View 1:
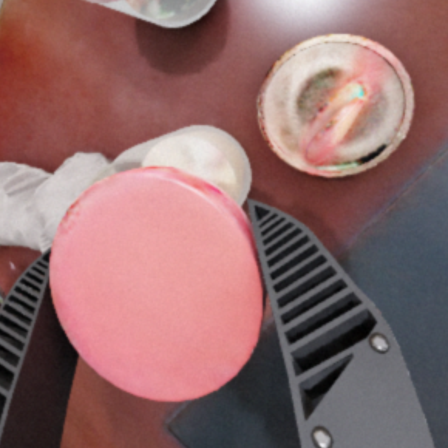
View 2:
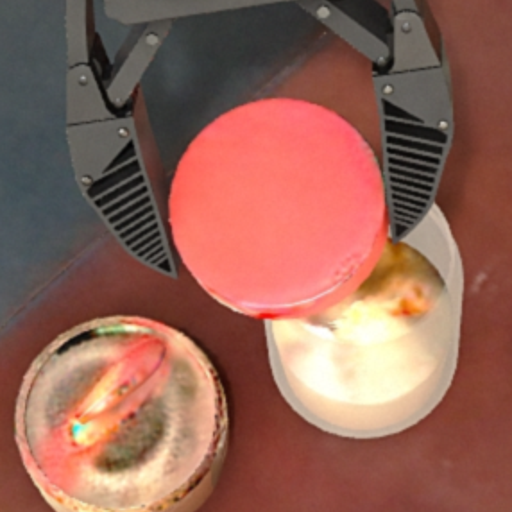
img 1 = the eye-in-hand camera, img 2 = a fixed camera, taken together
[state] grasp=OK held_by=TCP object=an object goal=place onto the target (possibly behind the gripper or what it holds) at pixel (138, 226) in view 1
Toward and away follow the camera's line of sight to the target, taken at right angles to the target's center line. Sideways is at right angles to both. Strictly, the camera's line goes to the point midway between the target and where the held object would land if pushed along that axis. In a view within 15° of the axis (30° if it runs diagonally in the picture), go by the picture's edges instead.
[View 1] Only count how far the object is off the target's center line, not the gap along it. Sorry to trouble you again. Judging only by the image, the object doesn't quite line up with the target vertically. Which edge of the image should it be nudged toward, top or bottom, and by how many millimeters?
Top, 18.1 mm
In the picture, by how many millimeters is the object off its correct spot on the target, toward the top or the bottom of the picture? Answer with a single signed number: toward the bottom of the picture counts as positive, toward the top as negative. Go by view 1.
+18.1 mm
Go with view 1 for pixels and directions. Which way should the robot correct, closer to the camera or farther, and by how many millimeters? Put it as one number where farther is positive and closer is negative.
+18.4 mm
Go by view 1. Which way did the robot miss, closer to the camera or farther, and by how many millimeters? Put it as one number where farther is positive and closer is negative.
-18.4 mm
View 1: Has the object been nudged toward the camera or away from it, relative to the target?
Toward it
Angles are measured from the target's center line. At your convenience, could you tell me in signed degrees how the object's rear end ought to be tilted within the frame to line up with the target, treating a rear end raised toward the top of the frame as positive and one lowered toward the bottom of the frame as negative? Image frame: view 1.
-3°
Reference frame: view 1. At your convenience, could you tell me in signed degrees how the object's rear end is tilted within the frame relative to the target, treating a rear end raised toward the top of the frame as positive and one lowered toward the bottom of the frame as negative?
+3°
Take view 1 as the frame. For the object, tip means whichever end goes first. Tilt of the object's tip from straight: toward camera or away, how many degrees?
Away, 8°
